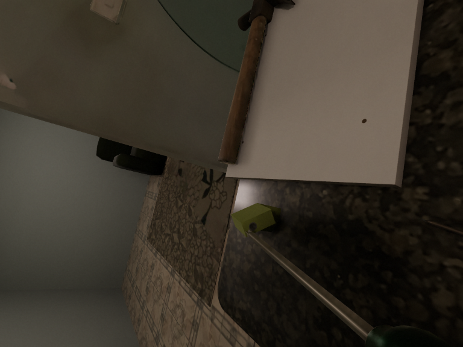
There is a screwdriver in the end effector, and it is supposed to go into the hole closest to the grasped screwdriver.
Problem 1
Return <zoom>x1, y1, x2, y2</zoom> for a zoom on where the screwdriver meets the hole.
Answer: <zoom>190, 180, 290, 280</zoom>
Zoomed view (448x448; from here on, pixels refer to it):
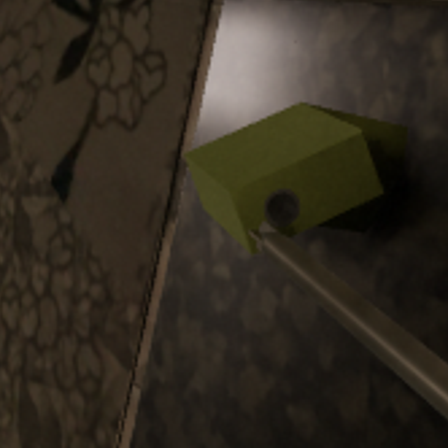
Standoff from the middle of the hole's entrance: 7.5 mm
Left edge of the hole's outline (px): (267, 209)

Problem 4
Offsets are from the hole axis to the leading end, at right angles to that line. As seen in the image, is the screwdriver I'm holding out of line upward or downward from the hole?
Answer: downward

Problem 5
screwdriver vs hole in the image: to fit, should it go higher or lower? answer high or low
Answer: high
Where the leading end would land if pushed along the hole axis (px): (247, 222)
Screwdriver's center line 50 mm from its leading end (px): (363, 319)
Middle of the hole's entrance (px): (282, 207)
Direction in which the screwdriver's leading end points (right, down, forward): [-0.26, -0.03, 0.96]
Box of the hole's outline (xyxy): [267, 192, 296, 223]
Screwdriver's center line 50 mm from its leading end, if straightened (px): (362, 322)
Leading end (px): (259, 232)

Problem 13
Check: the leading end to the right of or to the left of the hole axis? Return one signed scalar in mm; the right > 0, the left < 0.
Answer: -7.8

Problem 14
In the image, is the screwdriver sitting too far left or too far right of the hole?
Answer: Left
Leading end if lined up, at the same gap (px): (294, 217)
